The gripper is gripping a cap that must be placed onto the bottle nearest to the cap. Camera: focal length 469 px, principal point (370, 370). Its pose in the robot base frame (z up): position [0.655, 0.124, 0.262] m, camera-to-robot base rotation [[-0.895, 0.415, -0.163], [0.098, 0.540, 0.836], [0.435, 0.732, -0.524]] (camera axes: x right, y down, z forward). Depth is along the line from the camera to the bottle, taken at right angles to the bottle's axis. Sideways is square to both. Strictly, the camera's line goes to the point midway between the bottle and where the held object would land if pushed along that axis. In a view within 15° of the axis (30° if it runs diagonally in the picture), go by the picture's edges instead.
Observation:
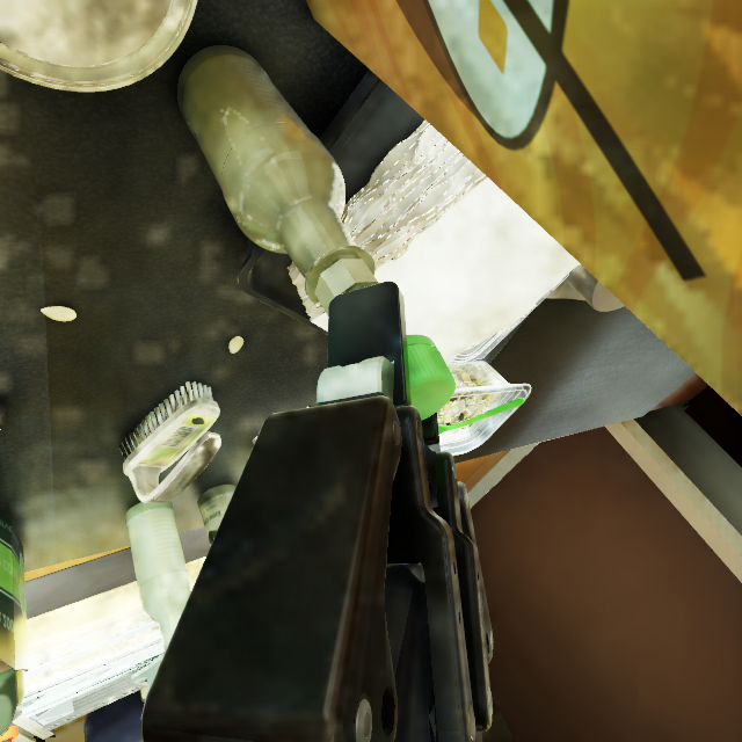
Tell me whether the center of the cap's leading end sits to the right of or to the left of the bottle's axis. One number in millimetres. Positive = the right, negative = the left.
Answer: 0
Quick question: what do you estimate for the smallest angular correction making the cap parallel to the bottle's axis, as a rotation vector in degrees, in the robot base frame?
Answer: [2, -5, 0]
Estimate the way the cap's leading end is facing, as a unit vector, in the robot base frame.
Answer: [-0.09, -0.03, -1.00]
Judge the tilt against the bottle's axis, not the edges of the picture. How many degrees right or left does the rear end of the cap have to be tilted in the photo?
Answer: 6° right.
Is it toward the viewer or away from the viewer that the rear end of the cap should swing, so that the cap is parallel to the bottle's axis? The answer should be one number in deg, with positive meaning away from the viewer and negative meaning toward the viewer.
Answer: 0
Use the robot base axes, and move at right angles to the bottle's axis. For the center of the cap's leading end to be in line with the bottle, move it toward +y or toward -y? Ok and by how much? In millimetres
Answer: -y, 1 mm
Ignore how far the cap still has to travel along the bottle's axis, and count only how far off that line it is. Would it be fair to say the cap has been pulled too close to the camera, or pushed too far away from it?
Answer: pushed
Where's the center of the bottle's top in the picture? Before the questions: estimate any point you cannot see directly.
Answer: (358, 305)
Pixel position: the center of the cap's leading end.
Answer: (395, 362)
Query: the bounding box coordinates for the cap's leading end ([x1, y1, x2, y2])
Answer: [355, 334, 434, 388]
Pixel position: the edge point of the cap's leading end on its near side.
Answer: (382, 342)
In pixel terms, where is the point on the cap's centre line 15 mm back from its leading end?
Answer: (415, 403)
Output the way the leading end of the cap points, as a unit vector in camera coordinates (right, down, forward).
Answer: [-0.35, -0.78, 0.51]
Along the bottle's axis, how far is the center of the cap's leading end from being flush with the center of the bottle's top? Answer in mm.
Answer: 26 mm
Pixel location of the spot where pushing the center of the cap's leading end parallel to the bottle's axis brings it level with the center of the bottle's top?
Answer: (359, 306)
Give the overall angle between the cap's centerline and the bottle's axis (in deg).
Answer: 6°
